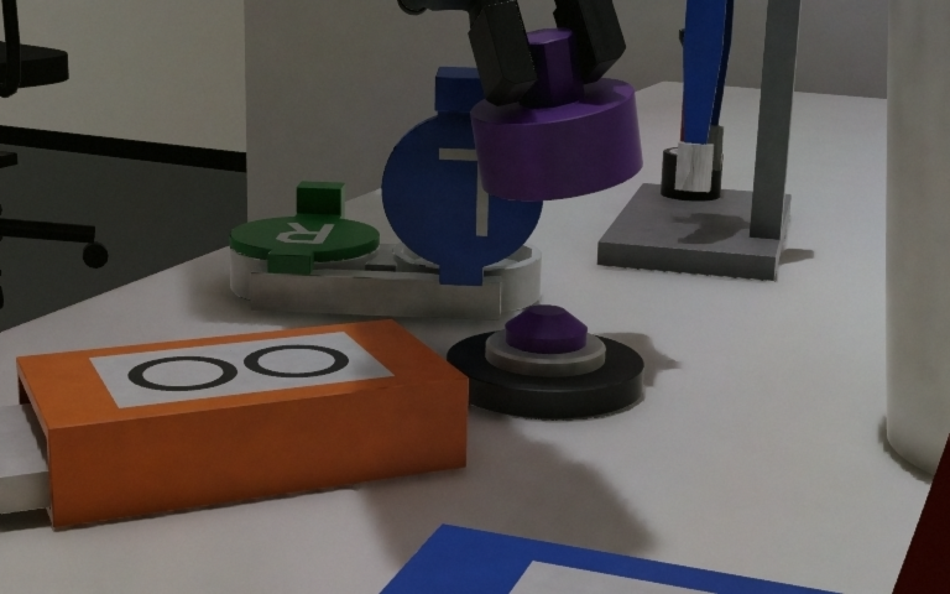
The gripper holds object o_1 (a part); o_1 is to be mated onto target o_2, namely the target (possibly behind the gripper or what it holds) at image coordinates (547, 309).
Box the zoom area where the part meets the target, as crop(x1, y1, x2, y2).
crop(360, 0, 780, 420)
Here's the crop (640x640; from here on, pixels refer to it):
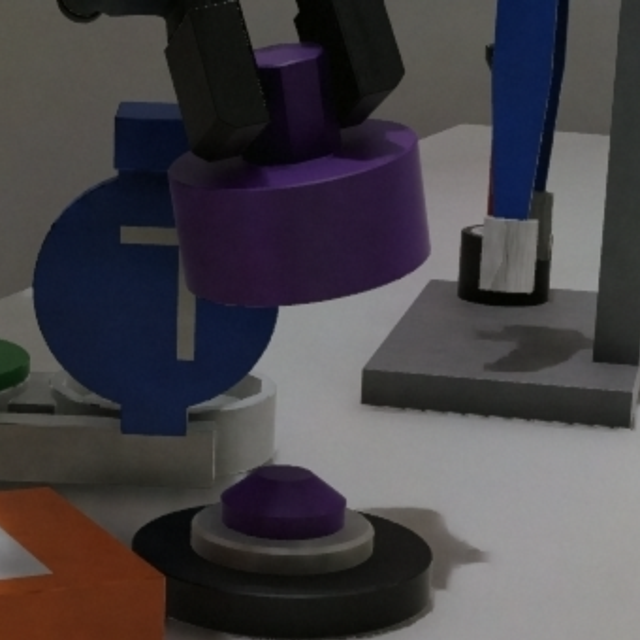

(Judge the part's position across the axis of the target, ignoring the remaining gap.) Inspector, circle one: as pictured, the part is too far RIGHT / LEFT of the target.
Right

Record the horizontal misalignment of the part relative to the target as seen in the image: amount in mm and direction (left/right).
2.2 mm right

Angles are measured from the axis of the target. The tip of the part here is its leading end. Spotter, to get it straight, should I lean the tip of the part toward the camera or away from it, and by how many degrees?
Toward the camera, 6.2°

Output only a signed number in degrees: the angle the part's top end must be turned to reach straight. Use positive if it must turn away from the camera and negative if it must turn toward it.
6.2

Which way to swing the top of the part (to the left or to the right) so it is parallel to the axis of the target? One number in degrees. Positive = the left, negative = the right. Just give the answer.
-9.9
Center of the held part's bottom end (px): (307, 265)
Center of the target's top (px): (284, 472)
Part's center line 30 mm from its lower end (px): (281, 73)
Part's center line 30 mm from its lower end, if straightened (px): (316, 68)
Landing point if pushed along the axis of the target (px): (298, 474)
